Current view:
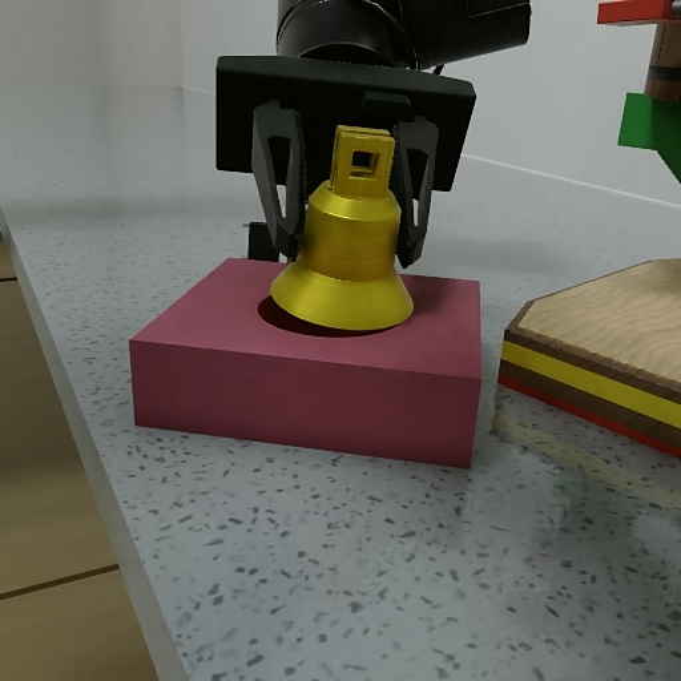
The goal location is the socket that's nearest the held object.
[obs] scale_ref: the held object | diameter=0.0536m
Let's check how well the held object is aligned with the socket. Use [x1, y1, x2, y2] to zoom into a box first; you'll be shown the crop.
[120, 80, 450, 410]
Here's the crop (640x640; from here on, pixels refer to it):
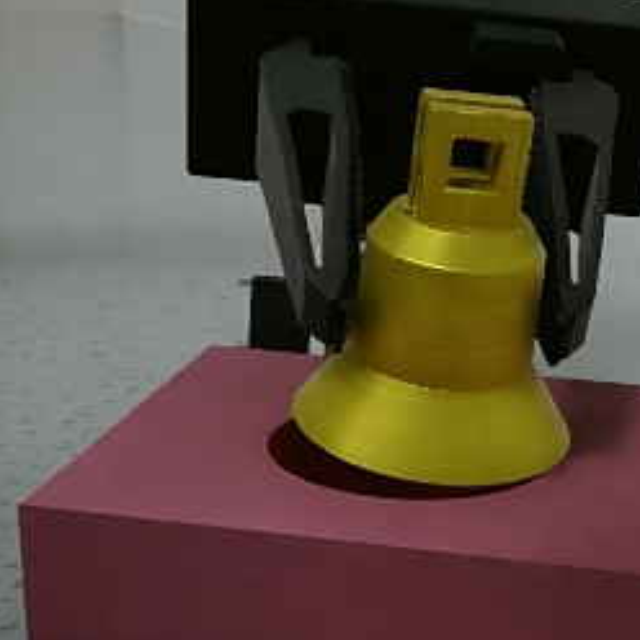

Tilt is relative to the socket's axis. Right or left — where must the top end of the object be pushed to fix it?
It must be pushed to the left.

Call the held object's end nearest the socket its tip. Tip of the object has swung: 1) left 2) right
1

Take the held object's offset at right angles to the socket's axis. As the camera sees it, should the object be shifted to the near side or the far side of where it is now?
the near side

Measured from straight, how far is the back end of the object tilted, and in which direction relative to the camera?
7°, toward the camera

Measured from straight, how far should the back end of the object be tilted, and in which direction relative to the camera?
7°, away from the camera
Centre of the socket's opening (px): (410, 446)
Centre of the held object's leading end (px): (431, 419)
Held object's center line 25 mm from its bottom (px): (449, 296)
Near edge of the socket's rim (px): (406, 499)
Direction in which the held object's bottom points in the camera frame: [-0.13, 0.87, 0.48]
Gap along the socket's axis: 4.5 mm
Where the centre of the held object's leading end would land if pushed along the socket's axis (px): (430, 441)
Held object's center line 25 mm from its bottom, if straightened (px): (437, 291)
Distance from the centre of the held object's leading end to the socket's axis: 5.3 mm
